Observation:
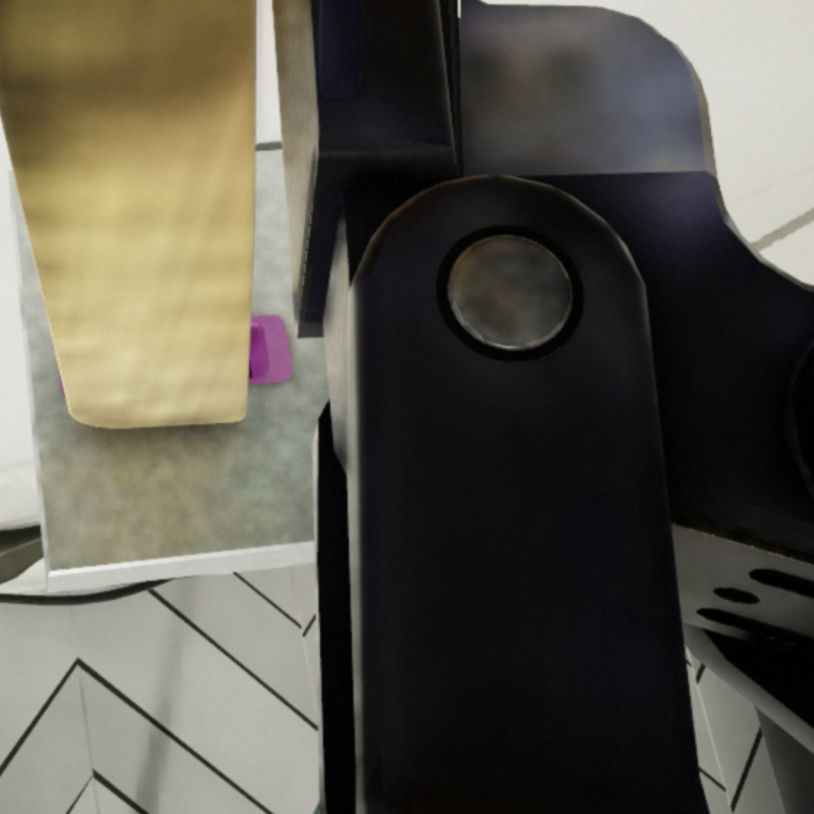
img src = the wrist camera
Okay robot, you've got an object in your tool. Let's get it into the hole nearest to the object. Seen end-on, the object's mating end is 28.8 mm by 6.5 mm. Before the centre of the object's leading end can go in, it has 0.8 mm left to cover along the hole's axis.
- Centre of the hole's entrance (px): [174, 357]
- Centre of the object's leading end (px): [156, 410]
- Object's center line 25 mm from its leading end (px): [155, 366]
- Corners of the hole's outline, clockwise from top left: [77, 339], [262, 322], [271, 376], [84, 394]
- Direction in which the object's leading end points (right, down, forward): [0.00, 0.33, 0.94]
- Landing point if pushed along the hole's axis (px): [156, 411]

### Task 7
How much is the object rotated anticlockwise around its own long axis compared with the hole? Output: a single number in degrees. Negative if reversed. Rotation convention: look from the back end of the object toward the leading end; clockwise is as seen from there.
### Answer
-5.3

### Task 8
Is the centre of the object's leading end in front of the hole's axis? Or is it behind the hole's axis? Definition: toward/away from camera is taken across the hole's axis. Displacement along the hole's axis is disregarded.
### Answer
In front

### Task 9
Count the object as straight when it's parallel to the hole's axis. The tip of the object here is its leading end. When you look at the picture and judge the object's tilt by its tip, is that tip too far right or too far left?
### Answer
The tip is too far right.

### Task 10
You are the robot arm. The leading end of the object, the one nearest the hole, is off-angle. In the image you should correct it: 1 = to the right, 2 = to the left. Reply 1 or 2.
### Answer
2
